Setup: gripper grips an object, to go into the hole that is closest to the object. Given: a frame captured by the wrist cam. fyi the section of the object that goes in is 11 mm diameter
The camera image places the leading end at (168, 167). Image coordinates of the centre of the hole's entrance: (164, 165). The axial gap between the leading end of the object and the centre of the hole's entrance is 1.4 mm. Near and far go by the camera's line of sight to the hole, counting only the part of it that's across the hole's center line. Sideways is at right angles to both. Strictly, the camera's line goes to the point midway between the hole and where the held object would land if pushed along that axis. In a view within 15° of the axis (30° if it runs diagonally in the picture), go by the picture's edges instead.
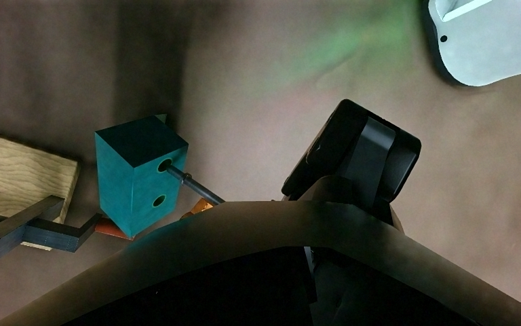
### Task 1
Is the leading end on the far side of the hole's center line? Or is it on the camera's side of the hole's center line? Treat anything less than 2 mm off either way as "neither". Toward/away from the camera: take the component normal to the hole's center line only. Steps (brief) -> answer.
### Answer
Leading end at (168, 167), hole at (164, 165)
Gap along the axis ≈ 1.4 mm
Pushed straight in, it lands at (167, 166)
Its miss has a component of 2.2 px away from the camera
Scale that way ≈ 0.63 px/mm
Offset = 2.2 / 0.63 = 3.5 mm
Answer: far side

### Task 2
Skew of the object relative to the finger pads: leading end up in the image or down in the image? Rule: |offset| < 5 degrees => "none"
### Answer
none

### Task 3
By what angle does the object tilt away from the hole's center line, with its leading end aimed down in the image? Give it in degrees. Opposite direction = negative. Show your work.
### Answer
Leading end at (168, 167)
50 mm back along its center line: (213, 198)
If it were straight, that would be at (211, 205)
The difference has a component of 6.7 px up in the image
At about 1.33 px/mm, that's 6.7 / 1.33 = 5.0 mm
Its tail end leans asin(5.0 / 50) = 6° that way, so its leading end points down in the image
Answer: 6

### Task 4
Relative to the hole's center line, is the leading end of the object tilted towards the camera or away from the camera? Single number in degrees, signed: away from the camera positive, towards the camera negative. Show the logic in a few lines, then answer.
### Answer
If it were straight, the object would be seen about 60° from end-on
It's seen about 55° from end-on
Its tail end leans 60 - 55 = 5° towards the camera, so its leading end points away from the camera
Answer: 5
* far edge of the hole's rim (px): (167, 168)
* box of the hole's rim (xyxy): [158, 159, 171, 171]
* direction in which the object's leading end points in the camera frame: [-0.82, -0.48, 0.33]
